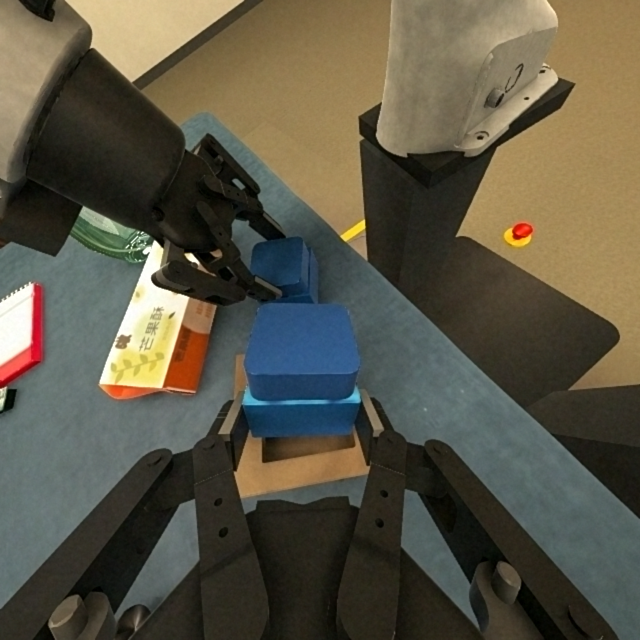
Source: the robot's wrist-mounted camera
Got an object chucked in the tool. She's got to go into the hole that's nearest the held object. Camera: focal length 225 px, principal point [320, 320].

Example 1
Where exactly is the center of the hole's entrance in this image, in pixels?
[304, 406]

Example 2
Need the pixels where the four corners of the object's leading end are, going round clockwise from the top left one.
[265, 359], [339, 359], [351, 434], [251, 437]

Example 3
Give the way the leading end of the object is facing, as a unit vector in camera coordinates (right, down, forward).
[-0.05, 0.78, 0.62]

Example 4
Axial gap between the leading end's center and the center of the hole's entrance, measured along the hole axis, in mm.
Hard to tell from nearly end-on: roughly 0 to 19 mm. A side view would help.

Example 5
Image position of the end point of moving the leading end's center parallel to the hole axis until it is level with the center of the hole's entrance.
[303, 397]

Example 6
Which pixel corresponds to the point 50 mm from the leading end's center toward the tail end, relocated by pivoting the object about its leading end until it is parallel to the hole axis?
[300, 364]

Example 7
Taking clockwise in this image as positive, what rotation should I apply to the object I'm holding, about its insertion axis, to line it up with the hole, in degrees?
-6°

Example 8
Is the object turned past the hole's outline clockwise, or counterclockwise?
clockwise

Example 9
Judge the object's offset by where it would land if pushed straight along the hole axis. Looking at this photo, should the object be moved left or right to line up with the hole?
It should be moved right.

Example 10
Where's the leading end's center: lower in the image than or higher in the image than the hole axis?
higher

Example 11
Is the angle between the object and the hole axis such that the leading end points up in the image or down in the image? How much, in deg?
down, 16°

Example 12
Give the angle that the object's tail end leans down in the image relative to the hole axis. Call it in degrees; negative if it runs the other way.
-16
